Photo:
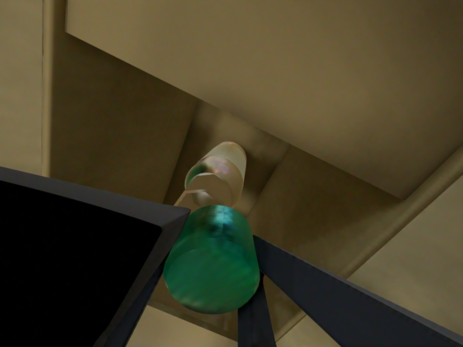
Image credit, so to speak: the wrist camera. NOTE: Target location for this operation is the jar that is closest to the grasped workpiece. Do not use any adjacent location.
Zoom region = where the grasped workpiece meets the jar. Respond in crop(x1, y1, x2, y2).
crop(130, 130, 320, 320)
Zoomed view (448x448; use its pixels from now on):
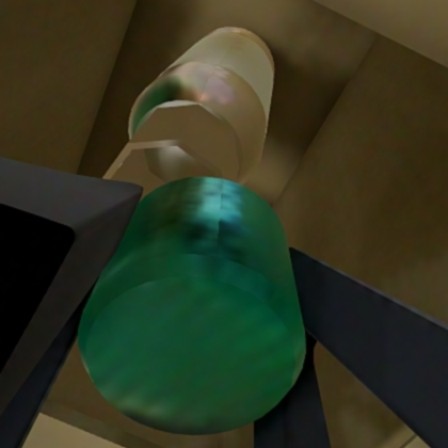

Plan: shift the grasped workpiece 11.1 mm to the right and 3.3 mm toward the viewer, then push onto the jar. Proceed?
No. That move goes the wrong way. Swing the grasped workpiece's back end 6° to the left and 5° away from the viewer, pivoting on its leading end. Shift the grasped workpiece 11.1 mm to the left and 3.3 mm toward the viewer. Then guide it straight on.
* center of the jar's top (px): (165, 196)
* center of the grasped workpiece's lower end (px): (205, 251)
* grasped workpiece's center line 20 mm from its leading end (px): (196, 344)
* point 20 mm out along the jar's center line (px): (129, 269)
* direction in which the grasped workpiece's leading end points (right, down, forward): [-0.02, -0.29, 0.96]
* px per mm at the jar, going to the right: 4.9
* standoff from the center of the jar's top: 7.1 mm
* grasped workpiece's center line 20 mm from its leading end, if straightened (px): (179, 350)
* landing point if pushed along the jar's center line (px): (211, 226)
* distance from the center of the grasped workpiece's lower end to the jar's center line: 11.6 mm
